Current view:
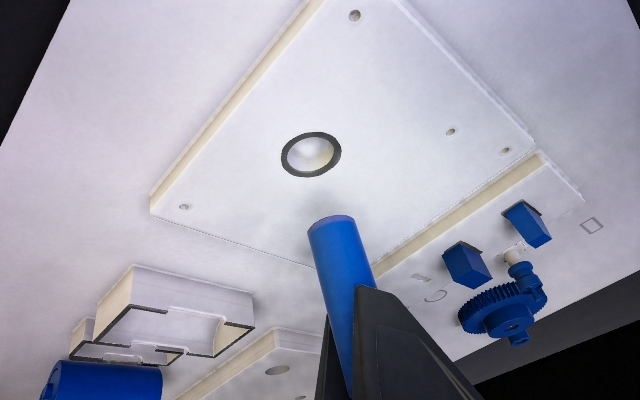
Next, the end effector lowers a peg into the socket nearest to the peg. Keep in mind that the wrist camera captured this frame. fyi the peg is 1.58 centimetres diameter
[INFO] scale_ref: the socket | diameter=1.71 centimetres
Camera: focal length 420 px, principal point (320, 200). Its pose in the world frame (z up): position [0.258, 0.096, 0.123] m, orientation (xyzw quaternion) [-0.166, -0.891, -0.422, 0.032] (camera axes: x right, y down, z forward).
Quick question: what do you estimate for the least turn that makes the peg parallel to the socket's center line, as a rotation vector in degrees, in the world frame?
[9, 0, 0]
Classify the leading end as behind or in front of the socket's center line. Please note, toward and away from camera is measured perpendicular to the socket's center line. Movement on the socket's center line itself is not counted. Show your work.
Leading end at (331, 227), socket at (310, 155)
Gap along the axis ≈ 29.7 mm
Pushed straight in, it lands at (313, 163)
Its miss has a component of 7.6 px away from the viewer
Scale that way ≈ 1.99 px/mm
Offset = 7.6 / 1.99 = 3.8 mm
=> behind
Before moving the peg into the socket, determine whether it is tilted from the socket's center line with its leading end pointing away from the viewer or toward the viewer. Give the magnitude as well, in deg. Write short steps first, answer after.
Leading end at (331, 227)
20 mm back along its center line: (348, 285)
If it were straight, that would be at (345, 281)
The difference has a component of 5.3 px away from the viewer
At about 1.66 px/mm, that's 5.3 / 1.66 = 3.2 mm
Its rear end leans asin(3.2 / 20) = 9° that way, so its leading end points toward the viewer
=> 9° toward
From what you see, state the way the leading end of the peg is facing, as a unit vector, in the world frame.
[0.00, -0.16, -0.99]
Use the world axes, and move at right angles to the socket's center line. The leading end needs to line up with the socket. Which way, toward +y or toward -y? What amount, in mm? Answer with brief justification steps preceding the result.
Move to the right ≈ -0.2 mm, along [-1.00, 0.10, 0.00]
Move away from the viewer ≈ -3.8 mm, along [0.10, 1.00, 0.00]
y: -0.2 × 0.1 + -3.8 × 1.0 = -3.8 mm
=> 3.8 mm -y
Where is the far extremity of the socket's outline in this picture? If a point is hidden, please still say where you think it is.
(315, 172)
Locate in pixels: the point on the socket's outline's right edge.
(334, 149)
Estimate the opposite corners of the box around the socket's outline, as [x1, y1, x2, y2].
[287, 137, 334, 173]
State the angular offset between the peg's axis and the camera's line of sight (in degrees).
63
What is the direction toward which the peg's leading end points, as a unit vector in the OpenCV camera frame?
[-0.24, -0.83, 0.51]
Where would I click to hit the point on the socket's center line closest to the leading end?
(328, 220)
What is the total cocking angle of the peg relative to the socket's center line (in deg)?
9
